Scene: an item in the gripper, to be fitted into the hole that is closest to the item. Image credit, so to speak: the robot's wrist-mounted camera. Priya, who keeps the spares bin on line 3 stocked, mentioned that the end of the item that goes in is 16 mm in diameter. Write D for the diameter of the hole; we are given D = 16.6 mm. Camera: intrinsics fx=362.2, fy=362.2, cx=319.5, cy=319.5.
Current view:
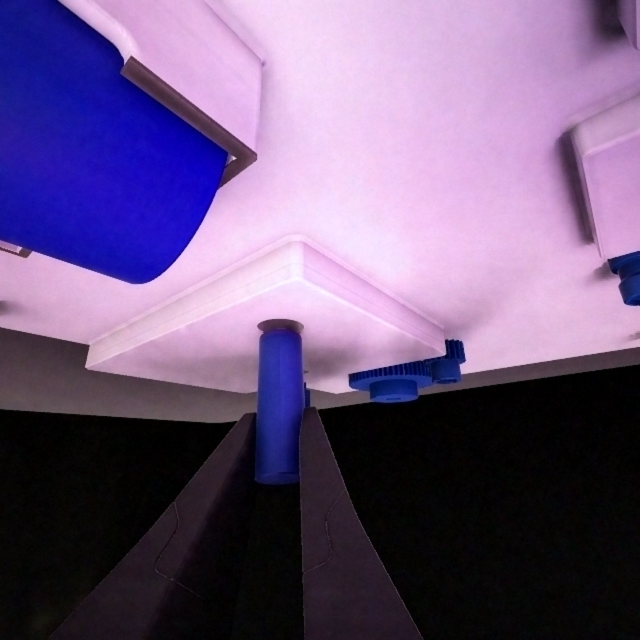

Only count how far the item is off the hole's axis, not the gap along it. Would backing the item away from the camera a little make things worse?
Yes
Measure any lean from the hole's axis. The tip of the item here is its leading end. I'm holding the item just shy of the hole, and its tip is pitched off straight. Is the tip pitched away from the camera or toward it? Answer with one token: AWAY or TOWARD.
AWAY
